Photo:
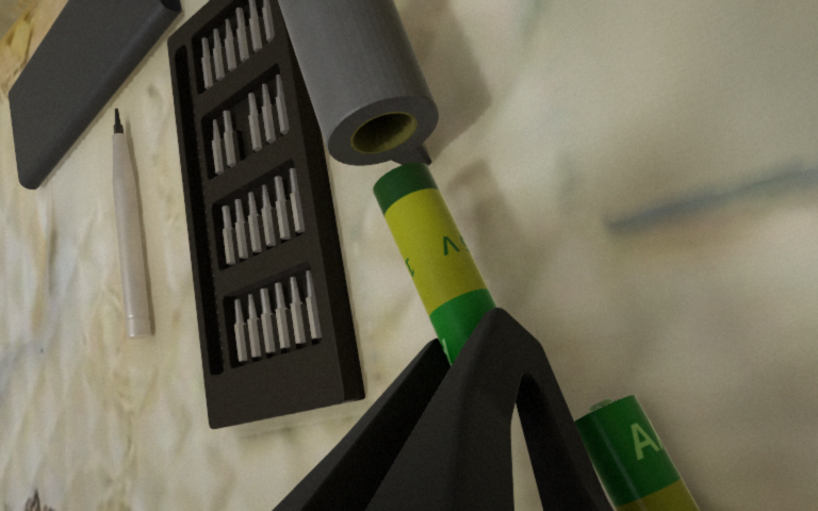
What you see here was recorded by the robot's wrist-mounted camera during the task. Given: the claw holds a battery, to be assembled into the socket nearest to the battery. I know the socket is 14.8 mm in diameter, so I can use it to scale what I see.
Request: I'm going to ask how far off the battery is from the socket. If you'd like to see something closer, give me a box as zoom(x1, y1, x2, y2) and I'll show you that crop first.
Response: zoom(210, 80, 570, 440)
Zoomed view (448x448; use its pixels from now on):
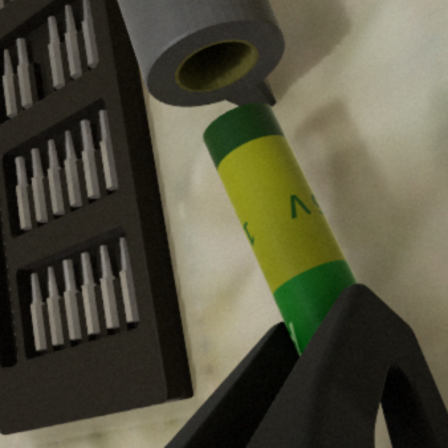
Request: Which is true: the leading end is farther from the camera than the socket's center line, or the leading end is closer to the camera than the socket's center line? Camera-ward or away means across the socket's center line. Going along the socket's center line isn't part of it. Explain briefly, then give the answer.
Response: Leading end at x=237, y=123, socket at x=216, y=66
Gap along the axis ≈ 11.3 mm
Pushed straight in, it lands at x=218, y=72
Its miss has a component of 6.4 px farther from the camera
Scale that way ≈ 2.74 px/mm
Offset = 6.4 / 2.74 = 2.3 mm
So: Farther
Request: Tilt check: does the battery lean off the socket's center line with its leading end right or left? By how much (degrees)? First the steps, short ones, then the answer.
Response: Leading end at x=237, y=123
30 mm back along its center line: x=304, y=267
If it were straight, that would be at x=292, y=273
The difference has a component of 13.2 px right
At about 5.87 px/mm, that's 13.2 / 5.87 = 2.2 mm
Its back end leans asin(2.2 / 30) = 4° that way, so its leading end points left
So: Left, 4°
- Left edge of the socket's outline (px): x=179, y=81
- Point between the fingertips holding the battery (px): x=340, y=325
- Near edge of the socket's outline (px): x=209, y=46
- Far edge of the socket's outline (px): x=223, y=85
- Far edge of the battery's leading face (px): x=243, y=139
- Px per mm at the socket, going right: 5.4
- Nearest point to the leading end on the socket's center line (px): x=235, y=118
